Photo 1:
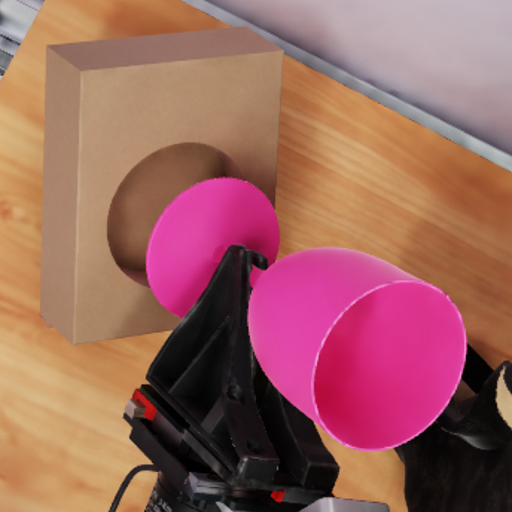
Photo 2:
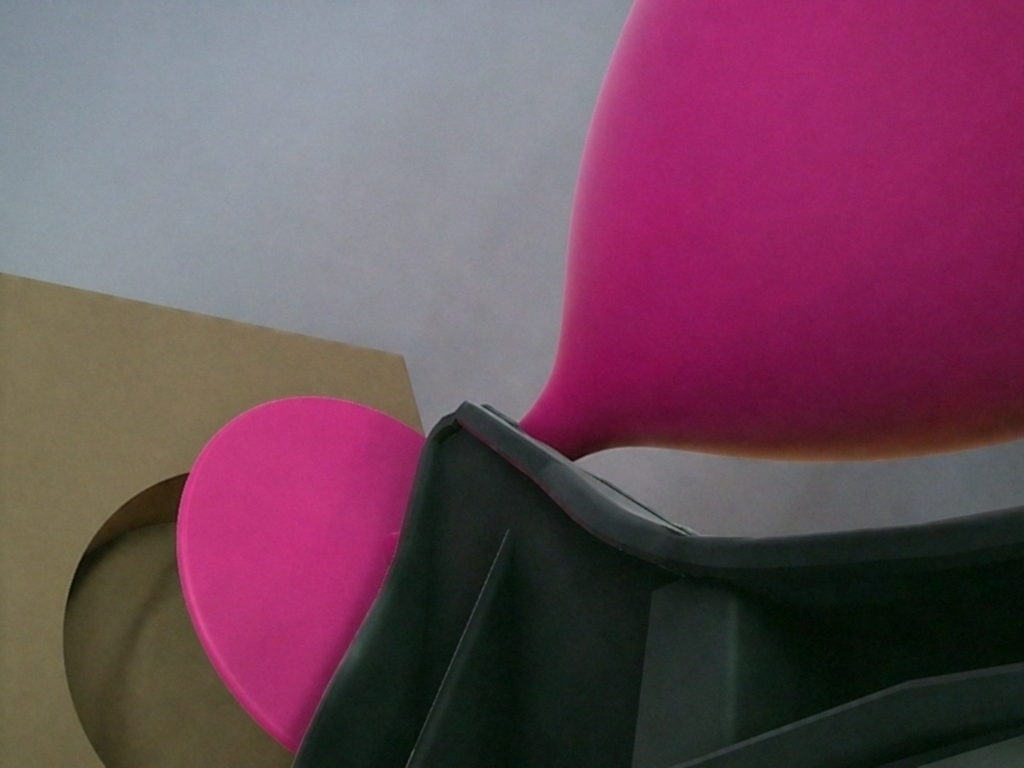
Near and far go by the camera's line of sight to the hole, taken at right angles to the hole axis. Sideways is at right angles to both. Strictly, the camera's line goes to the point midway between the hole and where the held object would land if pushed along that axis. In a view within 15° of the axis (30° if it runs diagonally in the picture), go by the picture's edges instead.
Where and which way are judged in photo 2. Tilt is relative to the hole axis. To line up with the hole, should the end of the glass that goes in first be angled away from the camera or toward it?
away

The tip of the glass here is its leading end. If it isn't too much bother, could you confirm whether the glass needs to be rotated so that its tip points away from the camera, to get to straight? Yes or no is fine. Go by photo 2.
Yes

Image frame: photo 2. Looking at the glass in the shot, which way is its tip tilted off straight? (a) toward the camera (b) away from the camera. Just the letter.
a

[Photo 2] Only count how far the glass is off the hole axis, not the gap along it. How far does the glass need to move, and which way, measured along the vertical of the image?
3.7 mm toward the top

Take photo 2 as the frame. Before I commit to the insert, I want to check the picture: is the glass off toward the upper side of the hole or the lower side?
It's off toward the lower side in the picture.
